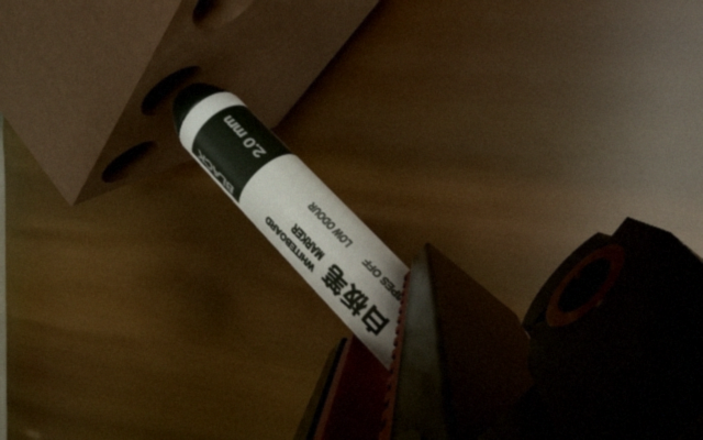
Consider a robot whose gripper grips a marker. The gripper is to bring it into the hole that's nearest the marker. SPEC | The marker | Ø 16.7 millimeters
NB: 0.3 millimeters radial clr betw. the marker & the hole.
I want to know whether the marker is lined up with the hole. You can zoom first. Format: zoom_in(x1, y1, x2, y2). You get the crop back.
zoom_in(100, 0, 410, 310)
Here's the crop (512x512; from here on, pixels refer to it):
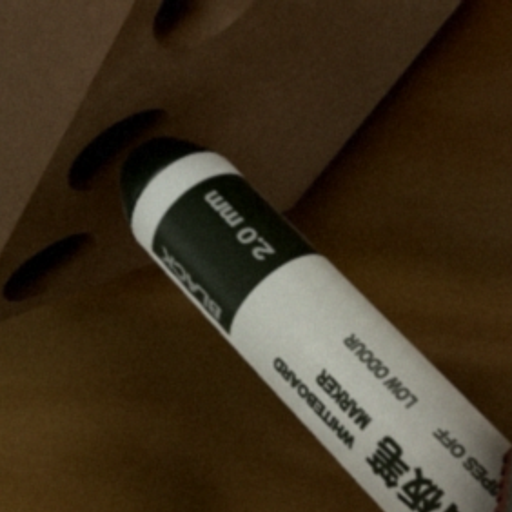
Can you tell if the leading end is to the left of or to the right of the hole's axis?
Right
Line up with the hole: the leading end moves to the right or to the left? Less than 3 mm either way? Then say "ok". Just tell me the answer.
ok
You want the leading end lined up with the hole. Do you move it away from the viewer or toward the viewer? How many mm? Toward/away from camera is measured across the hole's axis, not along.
Toward, 0.2 mm
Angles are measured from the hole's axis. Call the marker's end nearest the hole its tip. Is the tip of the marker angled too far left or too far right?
Too far left
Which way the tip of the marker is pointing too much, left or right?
It points too much to the left.
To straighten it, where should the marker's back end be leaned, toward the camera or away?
It should be leaned away from the camera.
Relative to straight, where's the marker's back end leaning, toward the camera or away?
It's leaning toward the camera.
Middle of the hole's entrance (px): (121, 150)
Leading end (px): (149, 165)
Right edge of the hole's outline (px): (172, 114)
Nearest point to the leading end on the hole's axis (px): (138, 172)
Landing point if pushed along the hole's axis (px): (132, 143)
